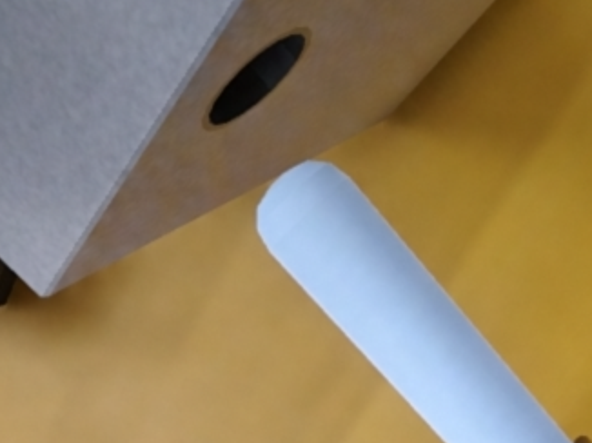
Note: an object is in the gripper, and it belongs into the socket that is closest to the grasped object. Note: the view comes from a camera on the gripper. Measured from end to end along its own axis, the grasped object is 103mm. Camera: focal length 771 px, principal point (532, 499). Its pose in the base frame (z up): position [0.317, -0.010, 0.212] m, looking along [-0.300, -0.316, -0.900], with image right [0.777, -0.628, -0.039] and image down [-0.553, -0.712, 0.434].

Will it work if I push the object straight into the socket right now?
No. Swing the object's back end 4° to the near side, pivoting on its leading end. Shift the object 5.9 mm right and 10.5 mm to the far side. Then guide it straight in.
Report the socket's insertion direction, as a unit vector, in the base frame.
[0.00, 1.00, 0.00]
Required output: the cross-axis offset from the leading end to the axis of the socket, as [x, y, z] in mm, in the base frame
[2.9, 0.0, -11.7]
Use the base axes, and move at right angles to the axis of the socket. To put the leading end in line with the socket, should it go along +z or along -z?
-z
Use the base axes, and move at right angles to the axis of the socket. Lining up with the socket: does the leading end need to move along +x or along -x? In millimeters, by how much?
2.9 mm +x
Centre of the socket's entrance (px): (257, 80)
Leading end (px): (279, 179)
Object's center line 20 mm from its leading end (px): (392, 307)
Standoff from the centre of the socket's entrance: 11.9 mm
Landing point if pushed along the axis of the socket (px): (204, 93)
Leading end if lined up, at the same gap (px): (323, 159)
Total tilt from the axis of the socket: 4°
